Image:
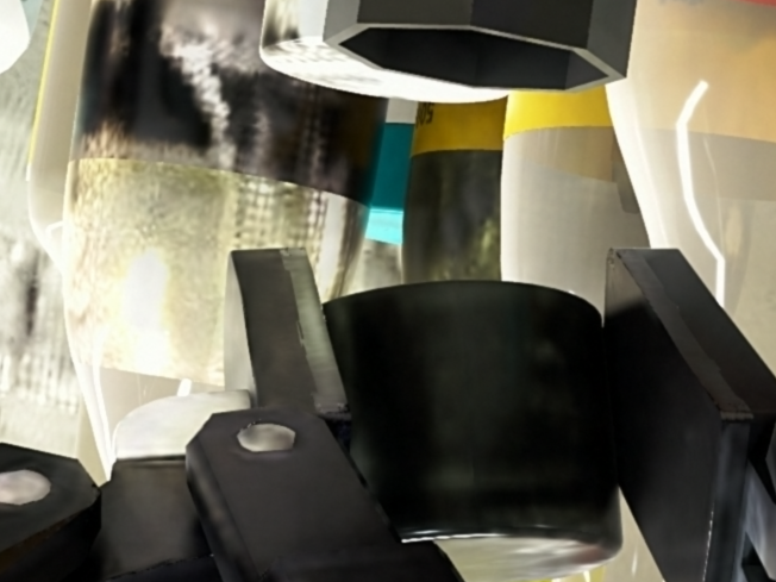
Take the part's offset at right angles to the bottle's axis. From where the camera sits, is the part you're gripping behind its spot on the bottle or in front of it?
Behind

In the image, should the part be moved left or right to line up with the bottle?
Left

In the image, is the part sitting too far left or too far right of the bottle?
Right

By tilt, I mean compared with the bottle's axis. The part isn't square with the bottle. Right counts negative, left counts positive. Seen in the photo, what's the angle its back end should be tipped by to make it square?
12°

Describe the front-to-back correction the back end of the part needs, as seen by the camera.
Leaning away from the camera

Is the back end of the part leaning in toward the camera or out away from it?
toward
